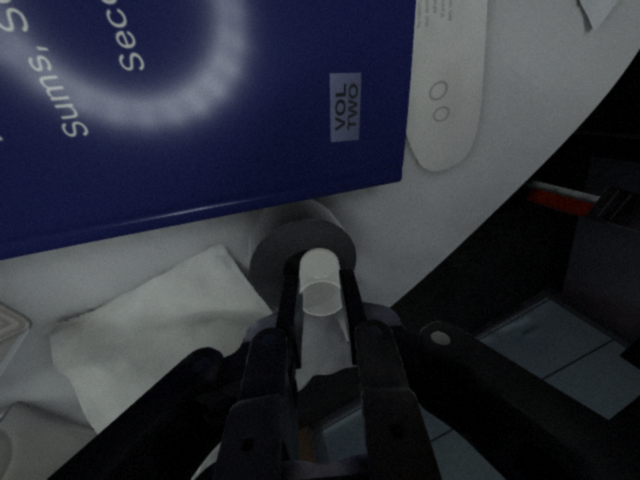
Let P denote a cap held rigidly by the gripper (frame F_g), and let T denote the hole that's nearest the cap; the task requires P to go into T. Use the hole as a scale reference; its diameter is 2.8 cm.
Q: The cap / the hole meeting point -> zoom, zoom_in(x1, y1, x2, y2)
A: zoom_in(250, 190, 380, 320)
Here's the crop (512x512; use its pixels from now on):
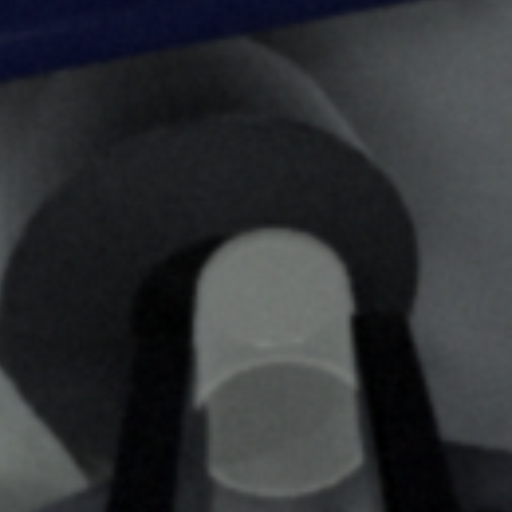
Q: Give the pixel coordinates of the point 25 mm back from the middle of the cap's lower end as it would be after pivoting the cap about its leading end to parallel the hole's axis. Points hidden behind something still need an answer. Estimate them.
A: [322, 400]
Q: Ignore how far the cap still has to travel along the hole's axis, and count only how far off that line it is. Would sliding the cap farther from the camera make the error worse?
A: No
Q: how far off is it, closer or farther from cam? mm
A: closer, 4 mm
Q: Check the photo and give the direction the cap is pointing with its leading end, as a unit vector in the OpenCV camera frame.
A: [-0.04, -0.51, 0.86]
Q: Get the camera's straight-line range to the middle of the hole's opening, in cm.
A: 14.6 cm
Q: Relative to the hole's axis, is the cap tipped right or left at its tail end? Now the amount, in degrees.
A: left, 12 degrees
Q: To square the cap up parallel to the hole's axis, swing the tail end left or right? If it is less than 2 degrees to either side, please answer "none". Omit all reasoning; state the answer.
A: right
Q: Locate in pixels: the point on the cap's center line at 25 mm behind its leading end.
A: [280, 407]
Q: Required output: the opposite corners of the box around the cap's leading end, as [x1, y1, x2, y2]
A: [197, 225, 348, 348]
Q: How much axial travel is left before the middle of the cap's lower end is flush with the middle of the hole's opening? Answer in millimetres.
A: 5 mm
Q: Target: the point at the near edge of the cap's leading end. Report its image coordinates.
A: [251, 228]
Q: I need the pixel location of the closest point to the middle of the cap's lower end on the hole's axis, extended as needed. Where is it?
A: [227, 333]
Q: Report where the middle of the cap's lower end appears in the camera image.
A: [273, 289]
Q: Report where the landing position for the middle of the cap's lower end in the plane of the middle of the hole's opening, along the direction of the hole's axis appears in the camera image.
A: [264, 270]
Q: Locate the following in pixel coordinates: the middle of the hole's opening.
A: [220, 312]
